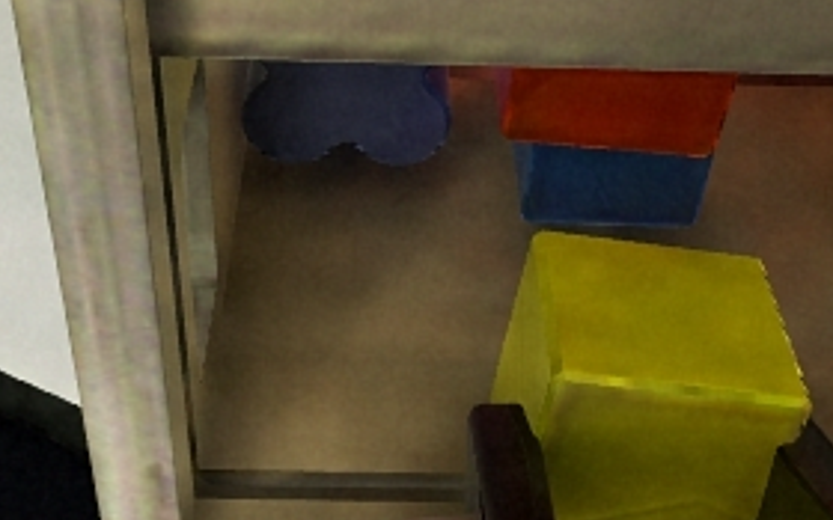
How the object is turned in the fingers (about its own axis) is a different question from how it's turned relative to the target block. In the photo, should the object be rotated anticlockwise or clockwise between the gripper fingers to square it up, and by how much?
It should be rotated 6.9° anticlockwise between the fingers.
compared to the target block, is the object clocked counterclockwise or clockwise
clockwise
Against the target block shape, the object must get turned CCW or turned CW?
CCW
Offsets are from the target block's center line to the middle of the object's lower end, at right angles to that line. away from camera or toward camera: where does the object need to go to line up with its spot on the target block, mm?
away from camera, 2.7 mm
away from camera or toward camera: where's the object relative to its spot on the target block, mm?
toward camera, 2.7 mm
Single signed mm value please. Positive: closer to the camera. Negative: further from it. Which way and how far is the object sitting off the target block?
2.7
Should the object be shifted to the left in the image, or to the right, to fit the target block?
It should be shifted to the right.
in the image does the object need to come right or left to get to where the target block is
right
